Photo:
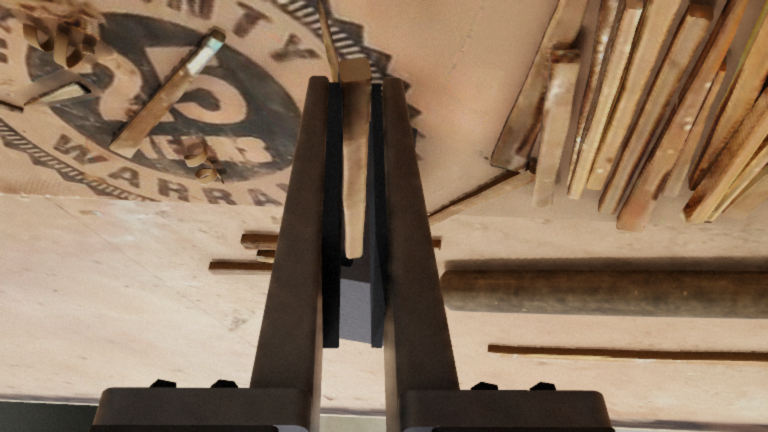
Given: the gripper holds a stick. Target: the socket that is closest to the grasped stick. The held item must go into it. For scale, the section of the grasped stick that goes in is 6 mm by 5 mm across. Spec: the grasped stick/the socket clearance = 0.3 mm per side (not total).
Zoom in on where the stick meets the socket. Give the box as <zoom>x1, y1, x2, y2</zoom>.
<zoom>260, 190, 420, 350</zoom>
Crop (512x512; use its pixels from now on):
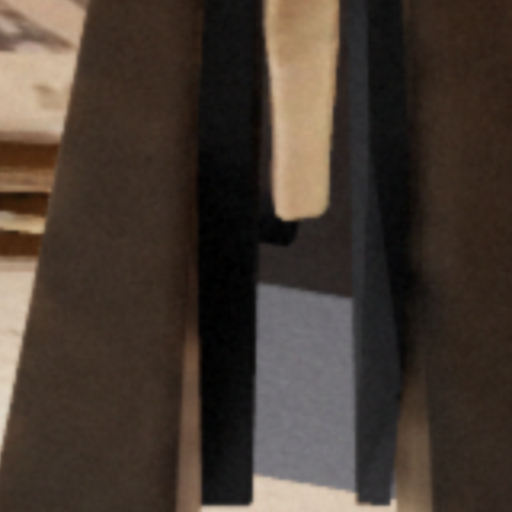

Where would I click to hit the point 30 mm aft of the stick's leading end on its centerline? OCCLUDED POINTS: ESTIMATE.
(300, 47)

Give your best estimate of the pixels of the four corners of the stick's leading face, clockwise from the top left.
(270, 179), (321, 172), (328, 214), (277, 221)

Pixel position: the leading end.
(299, 196)

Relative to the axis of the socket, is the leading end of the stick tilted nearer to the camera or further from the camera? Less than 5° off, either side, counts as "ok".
ok

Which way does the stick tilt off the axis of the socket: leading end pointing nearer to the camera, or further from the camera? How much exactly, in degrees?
Further, 1°

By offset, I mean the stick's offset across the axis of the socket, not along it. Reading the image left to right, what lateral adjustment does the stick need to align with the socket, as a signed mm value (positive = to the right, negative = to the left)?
-3.2 mm

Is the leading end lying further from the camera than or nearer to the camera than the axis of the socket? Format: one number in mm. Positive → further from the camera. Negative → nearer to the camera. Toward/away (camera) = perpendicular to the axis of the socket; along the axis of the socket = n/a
-7.6

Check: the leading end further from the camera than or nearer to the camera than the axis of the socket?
Nearer

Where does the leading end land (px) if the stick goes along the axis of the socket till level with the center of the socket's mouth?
(301, 285)

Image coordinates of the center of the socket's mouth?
(266, 218)

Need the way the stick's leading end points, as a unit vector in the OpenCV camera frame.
[-0.03, 0.46, 0.89]

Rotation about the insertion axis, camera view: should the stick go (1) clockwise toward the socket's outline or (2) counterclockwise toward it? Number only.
1

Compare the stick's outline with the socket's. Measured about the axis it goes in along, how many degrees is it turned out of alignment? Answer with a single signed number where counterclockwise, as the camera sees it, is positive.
+20 degrees

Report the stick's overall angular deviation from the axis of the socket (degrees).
1°
